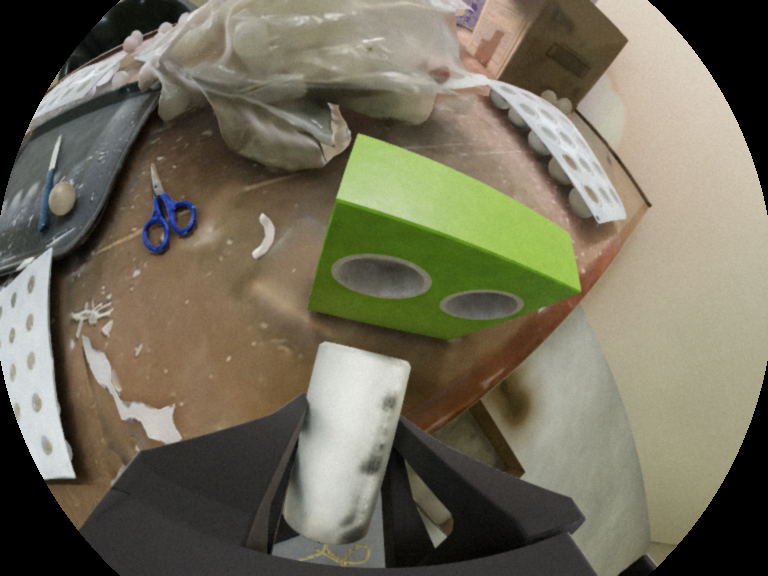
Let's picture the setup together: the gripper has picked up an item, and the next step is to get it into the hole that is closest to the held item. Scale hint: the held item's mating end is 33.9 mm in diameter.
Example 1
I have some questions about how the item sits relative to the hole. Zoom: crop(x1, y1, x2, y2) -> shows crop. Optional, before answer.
crop(100, 136, 540, 576)
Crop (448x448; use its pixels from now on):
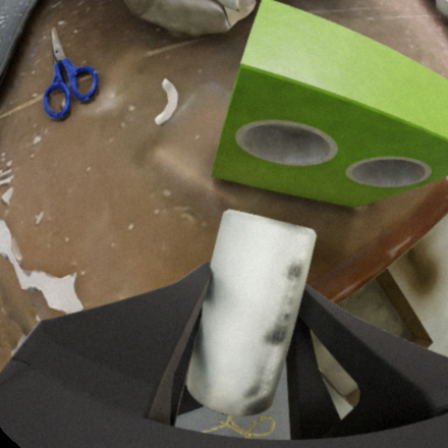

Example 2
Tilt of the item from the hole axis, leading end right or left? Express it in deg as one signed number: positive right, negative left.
5

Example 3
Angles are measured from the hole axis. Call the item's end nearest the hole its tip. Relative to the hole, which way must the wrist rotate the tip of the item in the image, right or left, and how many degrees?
Left, 5 degrees
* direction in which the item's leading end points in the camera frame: [0.22, -0.93, 0.28]

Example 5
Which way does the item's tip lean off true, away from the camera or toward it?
Toward

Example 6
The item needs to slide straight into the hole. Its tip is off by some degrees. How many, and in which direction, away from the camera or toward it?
7 degrees, toward the camera.
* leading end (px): (270, 220)
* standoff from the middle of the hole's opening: 29.8 mm
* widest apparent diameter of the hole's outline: 88 px
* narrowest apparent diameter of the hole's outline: 37 px
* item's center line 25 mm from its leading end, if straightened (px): (260, 289)
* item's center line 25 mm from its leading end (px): (254, 287)
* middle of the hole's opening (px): (285, 146)
